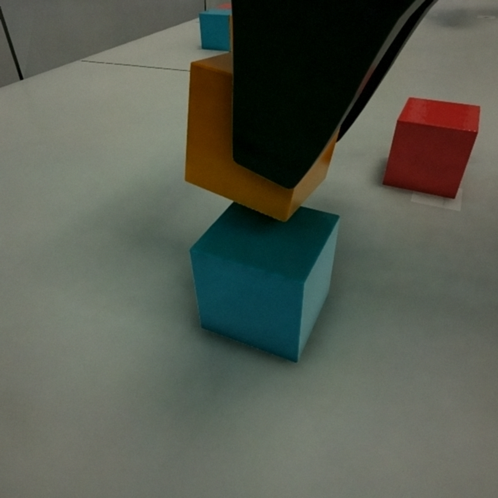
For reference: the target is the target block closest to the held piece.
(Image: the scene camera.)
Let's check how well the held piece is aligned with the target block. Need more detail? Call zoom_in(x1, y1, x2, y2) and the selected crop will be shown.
zoom_in(140, 90, 390, 340)
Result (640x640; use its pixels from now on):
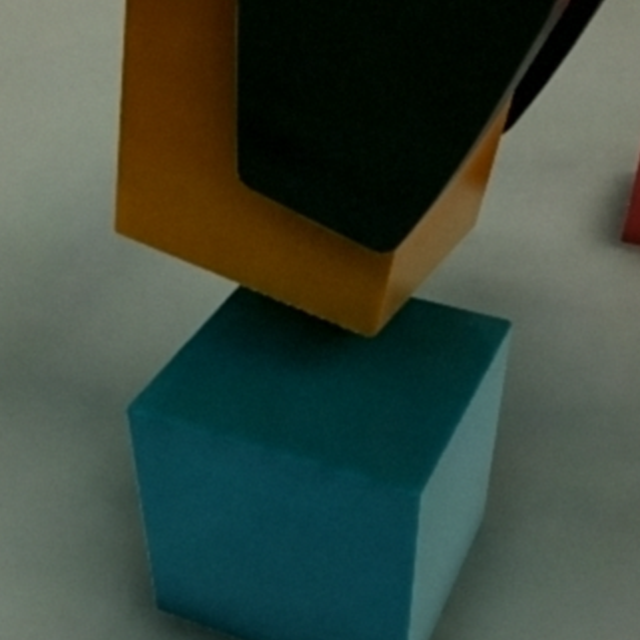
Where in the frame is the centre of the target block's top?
(328, 359)
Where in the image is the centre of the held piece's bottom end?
(303, 230)
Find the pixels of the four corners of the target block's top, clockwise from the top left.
(260, 257), (515, 315), (421, 495), (121, 406)
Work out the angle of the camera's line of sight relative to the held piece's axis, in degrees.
63°
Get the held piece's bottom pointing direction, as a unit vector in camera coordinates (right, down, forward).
[-0.14, 0.78, 0.60]
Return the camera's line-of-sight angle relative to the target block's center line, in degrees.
54°
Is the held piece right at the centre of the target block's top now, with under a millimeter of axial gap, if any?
no
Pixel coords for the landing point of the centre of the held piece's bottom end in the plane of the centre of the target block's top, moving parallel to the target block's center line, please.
(303, 279)
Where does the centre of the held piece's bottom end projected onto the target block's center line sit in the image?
(329, 306)
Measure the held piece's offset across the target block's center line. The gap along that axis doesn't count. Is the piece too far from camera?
Yes
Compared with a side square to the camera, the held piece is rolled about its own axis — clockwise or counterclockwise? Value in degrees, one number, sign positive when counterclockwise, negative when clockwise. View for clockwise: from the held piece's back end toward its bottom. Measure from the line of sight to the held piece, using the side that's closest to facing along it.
-22
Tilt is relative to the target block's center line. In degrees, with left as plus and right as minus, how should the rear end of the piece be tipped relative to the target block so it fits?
+9°
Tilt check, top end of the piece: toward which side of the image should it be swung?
Left
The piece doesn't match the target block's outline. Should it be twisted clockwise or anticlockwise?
anticlockwise
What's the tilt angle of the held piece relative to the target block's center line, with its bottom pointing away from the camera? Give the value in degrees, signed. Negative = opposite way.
-1
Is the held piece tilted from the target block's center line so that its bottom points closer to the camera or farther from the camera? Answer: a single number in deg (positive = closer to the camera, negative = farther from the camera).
+1
